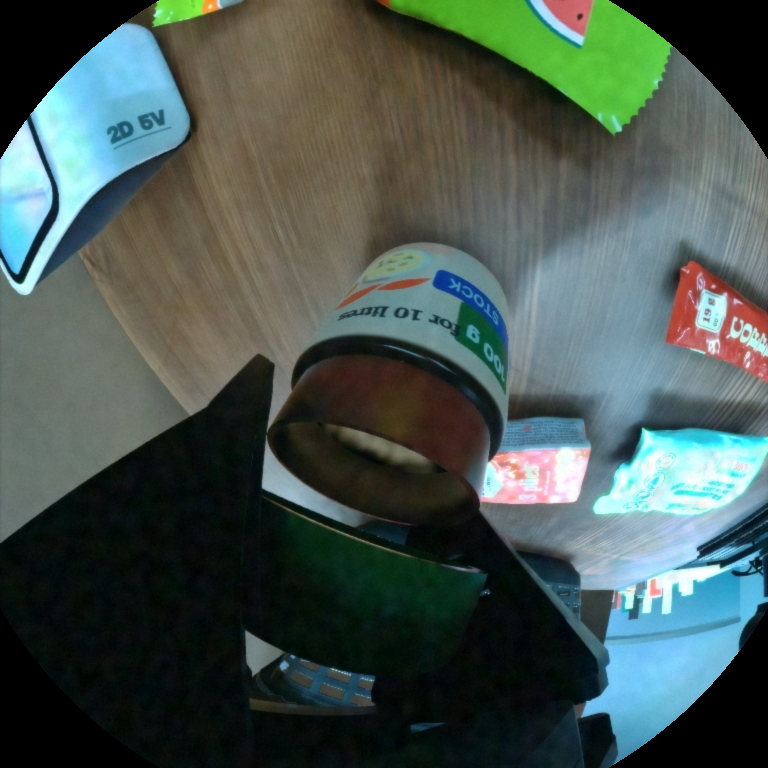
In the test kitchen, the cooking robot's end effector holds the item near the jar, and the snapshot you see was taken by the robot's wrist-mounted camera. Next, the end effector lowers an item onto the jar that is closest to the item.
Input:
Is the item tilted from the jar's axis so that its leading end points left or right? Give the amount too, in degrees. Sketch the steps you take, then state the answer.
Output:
Leading end at (349, 528)
20 mm back along its center line: (320, 600)
If it were straight, that would be at (319, 604)
The difference has a component of 0.4 px left
At about 4.36 px/mm, that's 0.4 / 4.36 = 0.1 mm
Its back end leans asin(0.1 / 20) = 0° that way
Answer: 0°

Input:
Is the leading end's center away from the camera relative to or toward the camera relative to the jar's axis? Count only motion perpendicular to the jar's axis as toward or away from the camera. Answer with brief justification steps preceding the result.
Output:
Leading end at (349, 528), jar at (367, 486)
Gap along the axis ≈ 13.0 mm
Pushed straight on, it lands at (367, 482)
Its miss has a component of 3.7 px toward the camera
Scale that way ≈ 1.28 px/mm
Offset = 3.7 / 1.28 = 2.9 mm
Answer: toward

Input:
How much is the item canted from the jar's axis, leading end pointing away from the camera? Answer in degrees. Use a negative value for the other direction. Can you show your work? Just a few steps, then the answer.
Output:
If it were straight, the item would be seen about 79° from end-on
It's seen about 92° from end-on
Its back end leans 92 - 79 = 13° away from the camera, so its leading end points toward the camera
Answer: -13

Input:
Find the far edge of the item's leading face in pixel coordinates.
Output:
(350, 525)

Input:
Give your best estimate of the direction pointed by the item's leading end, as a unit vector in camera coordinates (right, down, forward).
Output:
[0.34, -0.83, 0.43]

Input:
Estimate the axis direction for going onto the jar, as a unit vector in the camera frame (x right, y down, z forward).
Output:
[0.31, -0.72, 0.62]

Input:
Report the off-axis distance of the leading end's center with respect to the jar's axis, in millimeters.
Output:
2.9
